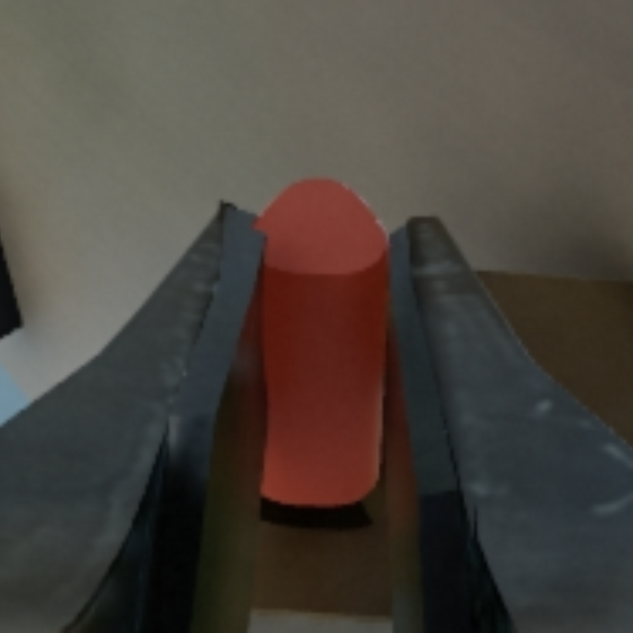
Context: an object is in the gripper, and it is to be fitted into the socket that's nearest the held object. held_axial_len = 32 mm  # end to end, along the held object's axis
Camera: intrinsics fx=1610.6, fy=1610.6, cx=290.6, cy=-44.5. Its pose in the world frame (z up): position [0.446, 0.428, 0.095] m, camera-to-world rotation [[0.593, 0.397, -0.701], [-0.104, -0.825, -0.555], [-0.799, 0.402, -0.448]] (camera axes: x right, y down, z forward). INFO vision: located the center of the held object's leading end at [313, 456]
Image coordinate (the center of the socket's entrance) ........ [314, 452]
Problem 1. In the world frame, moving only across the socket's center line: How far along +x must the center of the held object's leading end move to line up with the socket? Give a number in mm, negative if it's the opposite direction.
-2
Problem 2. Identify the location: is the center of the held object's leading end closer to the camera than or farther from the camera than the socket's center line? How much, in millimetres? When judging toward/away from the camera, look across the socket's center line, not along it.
Closer, 3 mm
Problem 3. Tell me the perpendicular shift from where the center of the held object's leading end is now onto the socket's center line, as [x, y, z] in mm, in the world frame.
[-2.0, 0.7, -2.6]
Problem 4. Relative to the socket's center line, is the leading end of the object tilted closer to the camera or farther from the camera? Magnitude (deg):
Closer, 10 deg
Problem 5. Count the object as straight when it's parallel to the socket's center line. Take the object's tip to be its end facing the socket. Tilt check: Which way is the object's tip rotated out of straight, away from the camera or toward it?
The tip is rotated 10° toward the camera.
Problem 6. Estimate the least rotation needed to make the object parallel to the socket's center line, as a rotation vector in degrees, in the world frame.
[3, -1, -12]
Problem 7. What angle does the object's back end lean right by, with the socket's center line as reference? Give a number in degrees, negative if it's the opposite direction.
-7
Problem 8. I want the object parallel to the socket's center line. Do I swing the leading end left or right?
Left
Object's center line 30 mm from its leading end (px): [317, 246]
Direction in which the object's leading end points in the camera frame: [0.00, 0.79, 0.61]
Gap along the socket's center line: 6 mm
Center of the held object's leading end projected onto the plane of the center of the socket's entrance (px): [306, 482]
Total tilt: 12 deg
